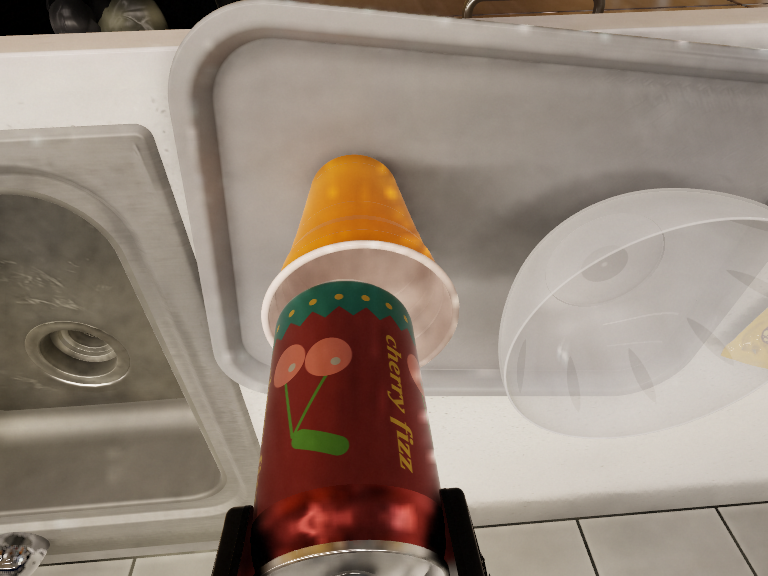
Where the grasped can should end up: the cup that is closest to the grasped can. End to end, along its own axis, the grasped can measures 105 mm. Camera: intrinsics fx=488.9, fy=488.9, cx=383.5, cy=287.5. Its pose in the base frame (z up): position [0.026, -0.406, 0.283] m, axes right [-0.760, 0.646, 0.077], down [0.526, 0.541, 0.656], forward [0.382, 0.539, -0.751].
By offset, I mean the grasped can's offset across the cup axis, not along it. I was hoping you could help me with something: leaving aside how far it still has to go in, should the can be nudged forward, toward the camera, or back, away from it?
back

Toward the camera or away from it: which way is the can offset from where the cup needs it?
Toward

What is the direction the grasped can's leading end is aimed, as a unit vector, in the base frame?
[0.00, 0.00, -1.00]

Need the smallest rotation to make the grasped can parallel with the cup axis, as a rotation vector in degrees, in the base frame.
[0, 0, 0]

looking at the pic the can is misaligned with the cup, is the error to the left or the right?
to the left

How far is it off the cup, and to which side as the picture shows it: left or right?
8 mm to the left

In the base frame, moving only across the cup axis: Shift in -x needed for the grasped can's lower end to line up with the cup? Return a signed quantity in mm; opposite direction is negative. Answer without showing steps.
-3
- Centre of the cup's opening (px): (361, 323)
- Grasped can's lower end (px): (344, 319)
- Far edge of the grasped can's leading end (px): (346, 355)
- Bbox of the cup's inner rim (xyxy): [268, 249, 452, 380]
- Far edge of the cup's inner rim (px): (363, 380)
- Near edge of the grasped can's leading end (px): (341, 277)
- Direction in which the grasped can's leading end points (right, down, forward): [-0.08, -0.66, 0.75]
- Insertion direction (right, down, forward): [-0.08, -0.66, 0.75]
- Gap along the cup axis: 10 mm
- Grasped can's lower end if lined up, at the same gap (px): (362, 338)
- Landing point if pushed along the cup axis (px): (344, 303)
